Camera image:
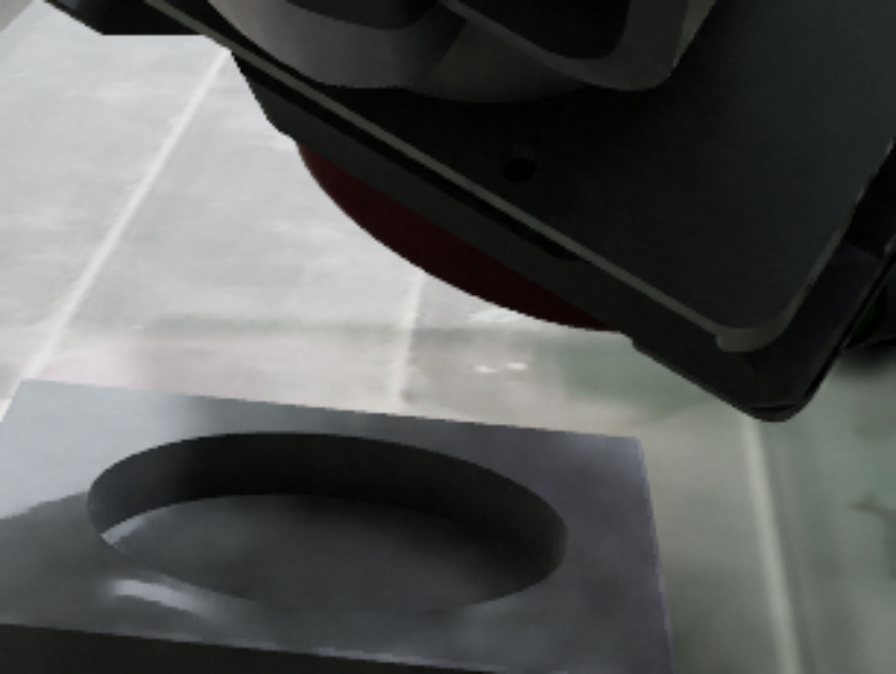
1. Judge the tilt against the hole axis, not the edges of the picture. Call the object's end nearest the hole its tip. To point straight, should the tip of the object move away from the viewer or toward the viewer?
toward

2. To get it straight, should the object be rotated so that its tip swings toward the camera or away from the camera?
Toward the camera

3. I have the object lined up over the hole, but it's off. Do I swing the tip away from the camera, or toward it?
Toward the camera.

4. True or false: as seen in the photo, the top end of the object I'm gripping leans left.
False

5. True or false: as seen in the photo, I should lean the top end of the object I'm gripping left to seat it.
True

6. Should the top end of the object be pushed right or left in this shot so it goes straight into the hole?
Left.

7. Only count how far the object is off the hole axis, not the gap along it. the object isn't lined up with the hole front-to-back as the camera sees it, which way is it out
back, away from the camera

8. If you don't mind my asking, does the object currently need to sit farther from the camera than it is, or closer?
closer

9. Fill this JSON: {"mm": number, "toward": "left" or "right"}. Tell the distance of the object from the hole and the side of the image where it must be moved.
{"mm": 20.1, "toward": "left"}

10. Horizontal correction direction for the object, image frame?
left

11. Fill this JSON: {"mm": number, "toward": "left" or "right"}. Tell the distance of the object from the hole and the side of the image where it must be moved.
{"mm": 20.1, "toward": "left"}
